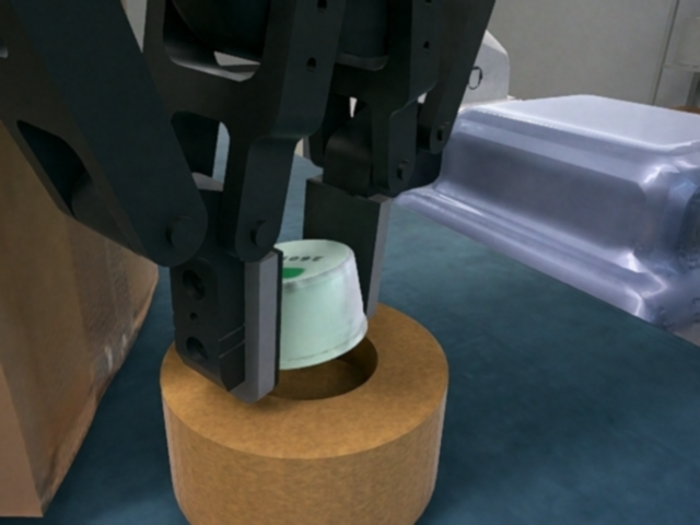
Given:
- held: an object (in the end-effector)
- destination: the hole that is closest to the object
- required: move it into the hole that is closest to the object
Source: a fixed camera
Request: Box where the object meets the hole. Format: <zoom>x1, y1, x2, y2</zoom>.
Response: <zoom>190, 180, 440, 430</zoom>
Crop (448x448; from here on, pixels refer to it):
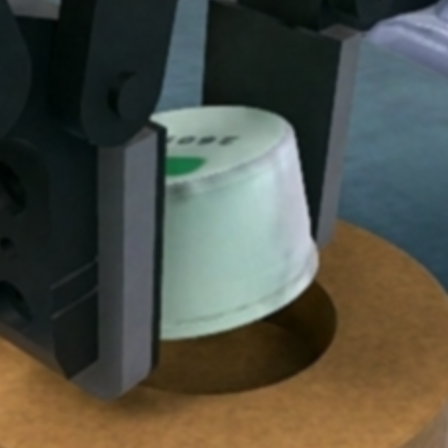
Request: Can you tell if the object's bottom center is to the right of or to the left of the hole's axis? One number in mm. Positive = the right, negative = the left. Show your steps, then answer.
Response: Bottom at (198, 278), hole at (209, 314)
Gap along the axis ≈ 7.0 mm
Pushed straight in, it lands at (198, 320)
Its miss has a component of 11.0 px to the left
Scale that way ≈ 7.02 px/mm
Offset = 11.0 / 7.02 = 1.6 mm
So: -1.6
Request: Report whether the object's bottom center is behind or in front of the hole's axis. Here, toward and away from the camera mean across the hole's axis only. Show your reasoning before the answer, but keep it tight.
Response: Bottom at (198, 278), hole at (209, 314)
Gap along the axis ≈ 7.0 mm
Pushed straight in, it lands at (198, 320)
Its miss has a component of 6.2 px toward the viewer
Scale that way ≈ 3.96 px/mm
Offset = 6.2 / 3.96 = 1.6 mm
So: in front
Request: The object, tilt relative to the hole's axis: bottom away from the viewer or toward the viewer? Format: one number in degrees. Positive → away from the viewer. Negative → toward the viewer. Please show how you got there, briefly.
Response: If it were straight, the object would be seen about 58° from end-on
It's seen about 64° from end-on
Its upper end leans 64 - 58 = 6° away from the viewer, so its bottom points toward the viewer
So: -6
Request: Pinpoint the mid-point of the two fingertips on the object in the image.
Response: (179, 255)
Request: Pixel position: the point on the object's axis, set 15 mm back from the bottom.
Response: (180, 179)
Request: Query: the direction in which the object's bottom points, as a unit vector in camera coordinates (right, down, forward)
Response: [0.14, 0.93, 0.33]
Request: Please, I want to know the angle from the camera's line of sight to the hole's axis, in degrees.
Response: 56
